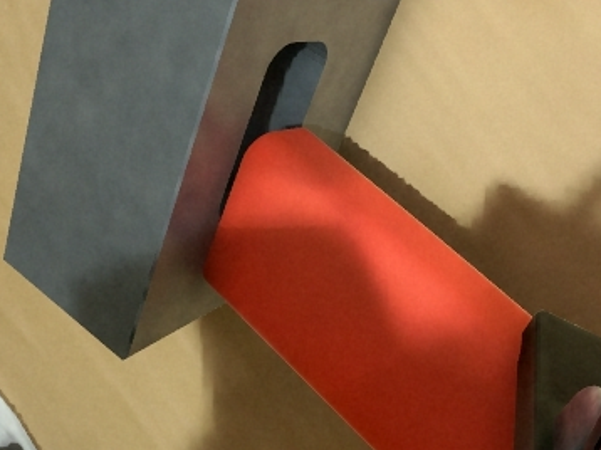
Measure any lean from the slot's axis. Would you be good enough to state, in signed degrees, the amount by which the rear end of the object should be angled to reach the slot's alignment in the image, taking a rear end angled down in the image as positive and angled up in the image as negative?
-6°
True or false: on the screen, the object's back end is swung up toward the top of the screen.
False
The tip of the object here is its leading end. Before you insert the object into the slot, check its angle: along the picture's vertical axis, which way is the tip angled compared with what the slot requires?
Up
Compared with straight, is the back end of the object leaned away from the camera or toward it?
Toward the camera
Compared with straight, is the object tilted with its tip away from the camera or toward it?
It's tilted with its tip away from the camera.
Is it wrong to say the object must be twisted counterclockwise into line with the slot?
Yes
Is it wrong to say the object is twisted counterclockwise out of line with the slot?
No
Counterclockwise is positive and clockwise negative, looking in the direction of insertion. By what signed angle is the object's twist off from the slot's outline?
+3°
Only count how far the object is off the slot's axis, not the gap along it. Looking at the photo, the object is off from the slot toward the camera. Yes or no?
No
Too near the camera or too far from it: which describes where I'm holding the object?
Too far from it.
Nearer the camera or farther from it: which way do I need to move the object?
Nearer the camera.
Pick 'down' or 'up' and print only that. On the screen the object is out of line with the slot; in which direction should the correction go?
up
